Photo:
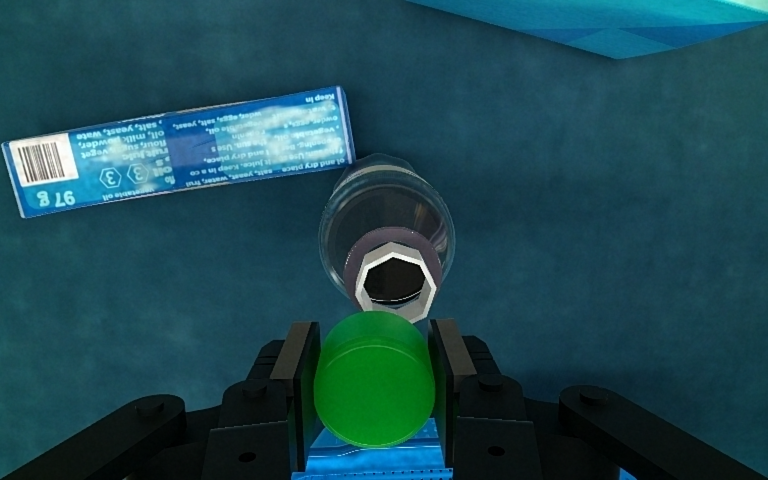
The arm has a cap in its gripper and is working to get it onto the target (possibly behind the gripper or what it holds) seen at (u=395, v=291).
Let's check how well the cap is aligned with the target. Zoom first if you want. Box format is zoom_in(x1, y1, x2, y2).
zoom_in(240, 220, 490, 470)
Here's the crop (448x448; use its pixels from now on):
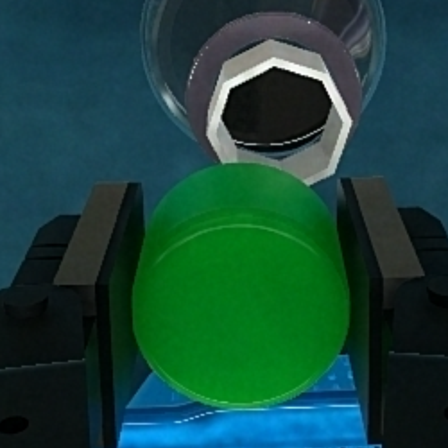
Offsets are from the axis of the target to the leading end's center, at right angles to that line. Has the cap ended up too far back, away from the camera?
Yes
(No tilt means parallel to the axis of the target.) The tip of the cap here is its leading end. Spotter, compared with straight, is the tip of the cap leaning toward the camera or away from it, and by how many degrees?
Toward the camera, 2°
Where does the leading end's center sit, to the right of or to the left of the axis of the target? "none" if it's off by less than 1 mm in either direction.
left
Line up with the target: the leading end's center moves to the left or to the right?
right
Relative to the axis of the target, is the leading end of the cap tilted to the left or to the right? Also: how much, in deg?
1° right
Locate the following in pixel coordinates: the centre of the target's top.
(279, 128)
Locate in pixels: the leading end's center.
(241, 255)
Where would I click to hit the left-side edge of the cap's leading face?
(143, 263)
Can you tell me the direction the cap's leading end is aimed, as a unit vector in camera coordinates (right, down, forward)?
[-0.01, -0.24, 0.97]
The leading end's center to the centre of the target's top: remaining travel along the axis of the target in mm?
22.1 mm
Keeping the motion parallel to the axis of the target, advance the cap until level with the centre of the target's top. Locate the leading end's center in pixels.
(239, 204)
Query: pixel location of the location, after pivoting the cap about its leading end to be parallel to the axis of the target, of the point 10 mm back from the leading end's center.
(242, 283)
